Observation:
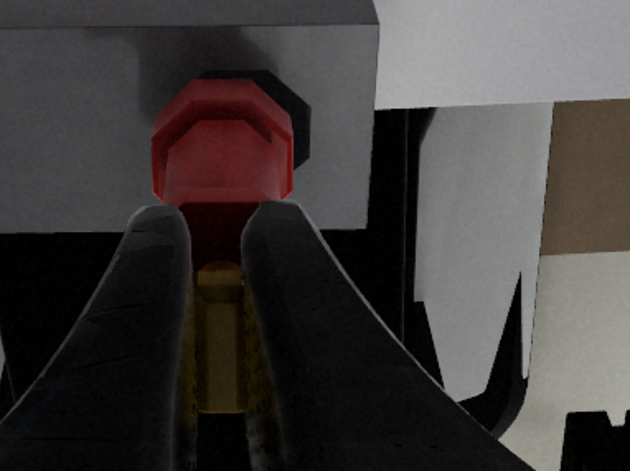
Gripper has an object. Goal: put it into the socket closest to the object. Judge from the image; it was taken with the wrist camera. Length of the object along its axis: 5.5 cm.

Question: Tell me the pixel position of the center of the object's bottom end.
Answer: [222, 139]
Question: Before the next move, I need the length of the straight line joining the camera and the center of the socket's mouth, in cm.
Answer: 16.9 cm
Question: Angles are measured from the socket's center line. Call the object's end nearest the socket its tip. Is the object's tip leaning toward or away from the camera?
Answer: It's leaning away from the camera.
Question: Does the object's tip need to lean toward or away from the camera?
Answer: It needs to lean toward the camera.
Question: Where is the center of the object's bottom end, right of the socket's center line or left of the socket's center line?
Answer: Left
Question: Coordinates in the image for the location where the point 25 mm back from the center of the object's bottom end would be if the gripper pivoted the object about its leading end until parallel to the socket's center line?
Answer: [224, 251]
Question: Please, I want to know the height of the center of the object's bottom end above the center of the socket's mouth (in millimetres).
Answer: 6.0
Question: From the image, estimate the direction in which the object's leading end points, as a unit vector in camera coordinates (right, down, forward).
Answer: [0.01, -0.33, 0.94]
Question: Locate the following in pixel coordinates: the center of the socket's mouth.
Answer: [237, 133]
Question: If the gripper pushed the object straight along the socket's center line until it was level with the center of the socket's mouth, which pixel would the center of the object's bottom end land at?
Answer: [221, 117]
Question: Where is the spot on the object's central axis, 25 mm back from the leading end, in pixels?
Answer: [222, 219]
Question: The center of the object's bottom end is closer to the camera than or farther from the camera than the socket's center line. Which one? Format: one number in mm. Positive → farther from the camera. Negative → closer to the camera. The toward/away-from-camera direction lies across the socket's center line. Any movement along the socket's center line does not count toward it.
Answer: -2.9
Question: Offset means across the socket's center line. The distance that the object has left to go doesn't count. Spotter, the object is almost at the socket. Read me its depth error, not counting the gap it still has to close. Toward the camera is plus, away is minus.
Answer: +2.9 mm
